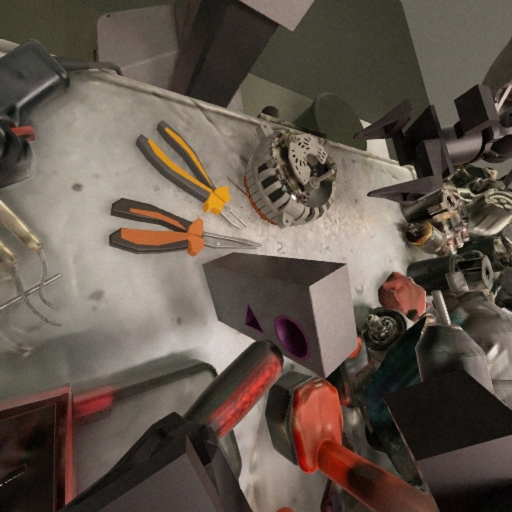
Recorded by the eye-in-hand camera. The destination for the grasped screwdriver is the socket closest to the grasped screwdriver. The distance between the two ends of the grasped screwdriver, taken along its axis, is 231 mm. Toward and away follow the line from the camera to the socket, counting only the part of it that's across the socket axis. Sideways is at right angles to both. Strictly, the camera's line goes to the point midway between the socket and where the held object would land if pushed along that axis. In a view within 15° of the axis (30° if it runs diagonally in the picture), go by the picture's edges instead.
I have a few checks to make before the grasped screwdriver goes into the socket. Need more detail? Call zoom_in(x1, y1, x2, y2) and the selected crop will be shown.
zoom_in(150, 240, 360, 450)
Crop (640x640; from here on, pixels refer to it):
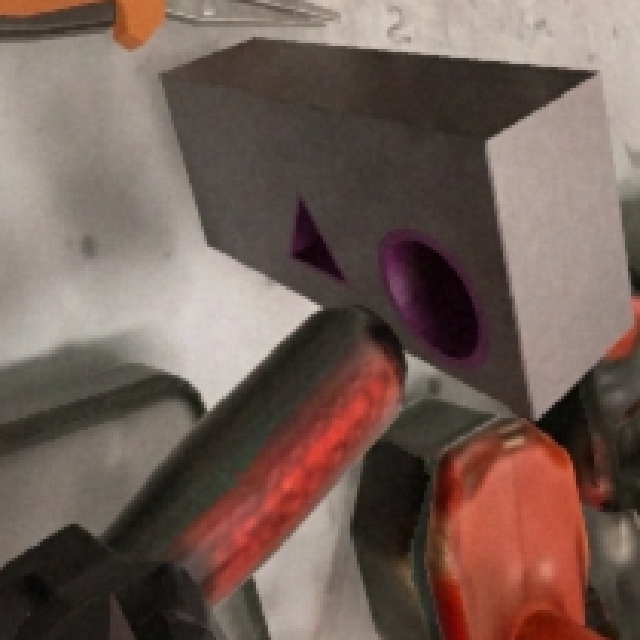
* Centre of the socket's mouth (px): (431, 298)
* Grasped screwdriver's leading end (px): (375, 339)
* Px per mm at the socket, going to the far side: 2.1
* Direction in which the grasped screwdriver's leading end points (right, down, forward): [0.64, -0.43, 0.64]
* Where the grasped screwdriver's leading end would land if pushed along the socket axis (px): (436, 294)

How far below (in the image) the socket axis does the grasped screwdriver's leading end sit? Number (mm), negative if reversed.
-0.1

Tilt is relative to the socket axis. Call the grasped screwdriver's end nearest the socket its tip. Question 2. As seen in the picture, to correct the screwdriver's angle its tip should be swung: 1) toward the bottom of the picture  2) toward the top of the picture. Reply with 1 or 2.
1

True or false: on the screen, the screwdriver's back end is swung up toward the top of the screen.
False

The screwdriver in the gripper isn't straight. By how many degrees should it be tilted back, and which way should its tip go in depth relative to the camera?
2°, tip toward the camera

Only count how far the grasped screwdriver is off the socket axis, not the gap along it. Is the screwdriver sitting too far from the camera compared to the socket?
No

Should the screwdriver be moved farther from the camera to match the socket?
Yes
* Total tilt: 10°
